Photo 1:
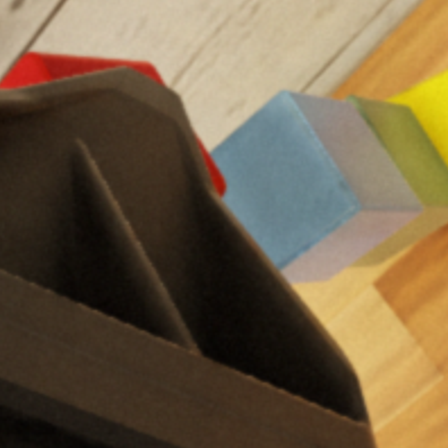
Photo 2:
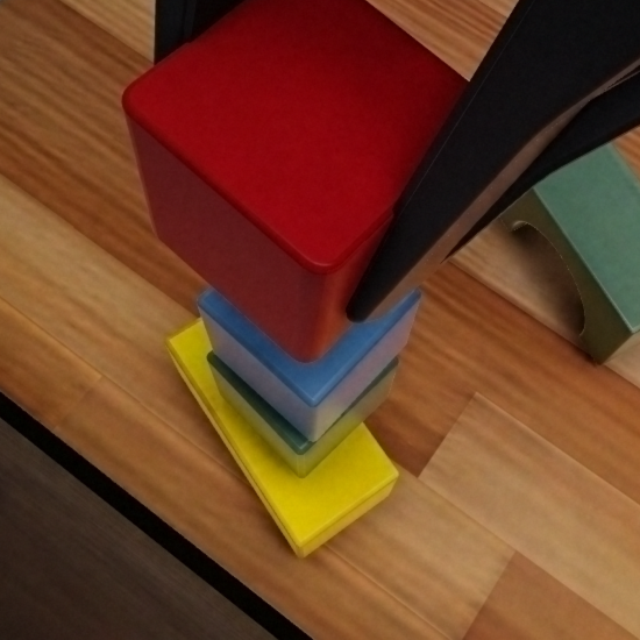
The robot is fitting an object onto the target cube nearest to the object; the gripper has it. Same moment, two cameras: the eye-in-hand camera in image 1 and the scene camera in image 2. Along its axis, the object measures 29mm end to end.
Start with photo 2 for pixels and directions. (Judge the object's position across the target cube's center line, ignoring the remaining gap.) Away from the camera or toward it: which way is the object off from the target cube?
toward
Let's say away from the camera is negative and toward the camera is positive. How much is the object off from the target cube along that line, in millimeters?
+4.4 mm
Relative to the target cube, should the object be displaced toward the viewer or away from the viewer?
Away from the viewer
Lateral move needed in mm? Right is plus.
1.3 mm
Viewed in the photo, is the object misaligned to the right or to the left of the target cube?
Left
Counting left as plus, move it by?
-1.3 mm
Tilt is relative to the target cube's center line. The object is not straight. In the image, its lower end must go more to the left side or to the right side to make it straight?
right
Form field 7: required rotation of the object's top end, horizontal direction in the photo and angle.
Left, 4°
